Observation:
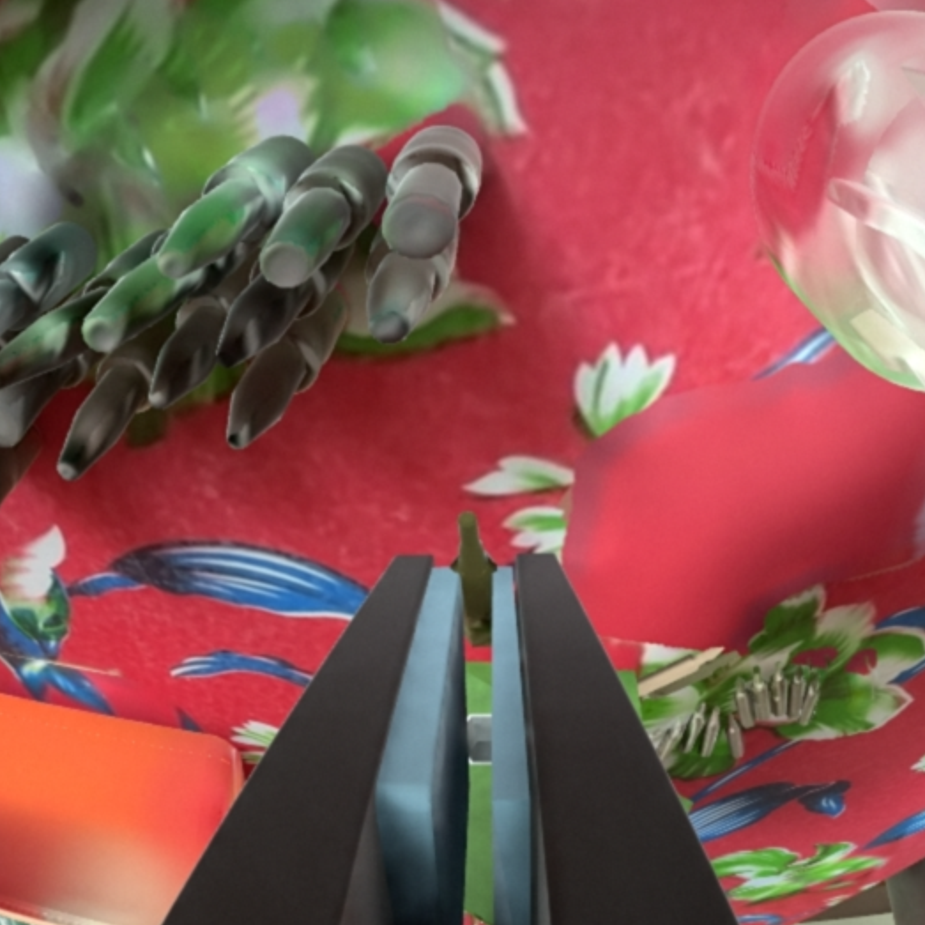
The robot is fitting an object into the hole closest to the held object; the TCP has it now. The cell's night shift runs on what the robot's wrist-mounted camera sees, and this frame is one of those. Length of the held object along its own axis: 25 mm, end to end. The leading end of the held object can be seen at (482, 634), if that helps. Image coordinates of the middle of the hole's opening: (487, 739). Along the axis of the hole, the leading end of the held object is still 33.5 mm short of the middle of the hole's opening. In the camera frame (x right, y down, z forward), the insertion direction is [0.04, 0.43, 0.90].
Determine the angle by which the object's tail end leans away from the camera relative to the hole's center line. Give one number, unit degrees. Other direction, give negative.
-0.4
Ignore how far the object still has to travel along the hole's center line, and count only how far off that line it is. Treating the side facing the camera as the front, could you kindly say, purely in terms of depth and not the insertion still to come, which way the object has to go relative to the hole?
Toward the front
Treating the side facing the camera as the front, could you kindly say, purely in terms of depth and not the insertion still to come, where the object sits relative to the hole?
Behind it
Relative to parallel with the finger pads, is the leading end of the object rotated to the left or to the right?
Right
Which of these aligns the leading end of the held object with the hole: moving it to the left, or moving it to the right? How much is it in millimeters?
1.7 mm left
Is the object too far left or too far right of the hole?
right
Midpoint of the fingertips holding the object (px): (477, 684)
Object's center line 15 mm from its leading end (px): (474, 573)
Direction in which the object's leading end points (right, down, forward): [0.03, 0.42, 0.90]
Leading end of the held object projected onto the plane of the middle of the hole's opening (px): (494, 719)
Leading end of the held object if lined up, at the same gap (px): (472, 661)
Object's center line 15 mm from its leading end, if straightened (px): (473, 572)
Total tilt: 0.5°
